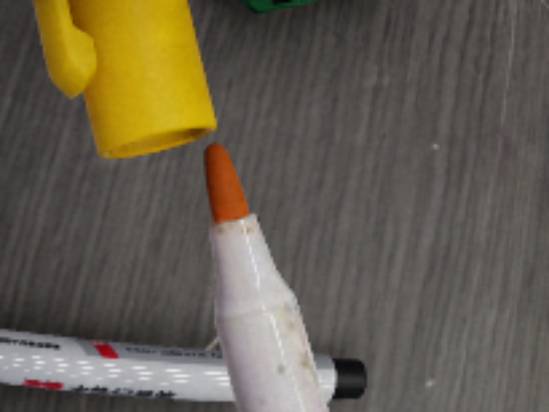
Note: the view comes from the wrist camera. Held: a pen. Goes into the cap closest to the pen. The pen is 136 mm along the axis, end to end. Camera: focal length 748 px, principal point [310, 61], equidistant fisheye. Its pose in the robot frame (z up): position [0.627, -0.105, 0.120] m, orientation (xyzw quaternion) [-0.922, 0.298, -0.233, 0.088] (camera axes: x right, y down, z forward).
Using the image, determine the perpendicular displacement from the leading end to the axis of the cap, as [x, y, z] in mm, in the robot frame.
[-5.5, 2.2, 3.3]
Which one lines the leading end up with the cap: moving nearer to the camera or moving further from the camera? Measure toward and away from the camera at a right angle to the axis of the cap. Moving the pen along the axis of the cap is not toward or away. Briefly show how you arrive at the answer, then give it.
Leading end at [212, 143], cap at [158, 143]
Gap along the axis ≈ 0.6 mm
Pushed straight in, it lands at [211, 136]
Its miss has a component of 6.9 px further from the camera
Scale that way ≈ 1.45 px/mm
Offset = 6.9 / 1.45 = 4.8 mm
Answer: Nearer
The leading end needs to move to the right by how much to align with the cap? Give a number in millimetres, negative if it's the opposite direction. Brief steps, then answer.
Leading end at [212, 143], cap at [158, 143]
Gap along the axis ≈ 0.6 mm
Pushed straight in, it lands at [211, 136]
Its miss has a component of 52.8 px to the right
Scale that way ≈ 10.97 px/mm
Offset = 52.8 / 10.97 = 4.8 mm
Answer: -4.8
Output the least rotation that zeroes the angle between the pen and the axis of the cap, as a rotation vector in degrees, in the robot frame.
[-4, 2, 0]
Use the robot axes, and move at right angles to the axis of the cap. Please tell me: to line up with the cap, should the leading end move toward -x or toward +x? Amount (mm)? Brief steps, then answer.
Move to the right ≈ -4.8 mm, along [0.89, -0.37, 0.27]
Move further from the camera ≈ -4.8 mm, along [0.25, -0.09, -0.96]
x: -4.8 × 0.89 + -4.8 × 0.25 = -5.5 mm
Answer: -x, 5.5 mm
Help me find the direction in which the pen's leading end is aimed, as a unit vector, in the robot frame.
[0.37, 0.92, 0.09]
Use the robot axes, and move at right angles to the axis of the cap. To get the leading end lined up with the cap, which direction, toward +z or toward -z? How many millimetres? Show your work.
Move to the right ≈ -4.8 mm, along [0.89, -0.37, 0.27]
Move further from the camera ≈ -4.8 mm, along [0.25, -0.09, -0.96]
z: -4.8 × 0.27 + -4.8 × -0.96 = 3.3 mm
Answer: +z, 3.3 mm
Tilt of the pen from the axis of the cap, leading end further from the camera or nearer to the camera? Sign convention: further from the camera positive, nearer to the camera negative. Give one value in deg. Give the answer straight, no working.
-4
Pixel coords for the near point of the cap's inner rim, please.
[154, 136]
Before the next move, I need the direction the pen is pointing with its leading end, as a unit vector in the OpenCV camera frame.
[-0.24, -0.96, 0.12]
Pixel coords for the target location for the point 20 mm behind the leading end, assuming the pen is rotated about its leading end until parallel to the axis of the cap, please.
[270, 348]
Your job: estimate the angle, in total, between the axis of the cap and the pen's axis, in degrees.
4°
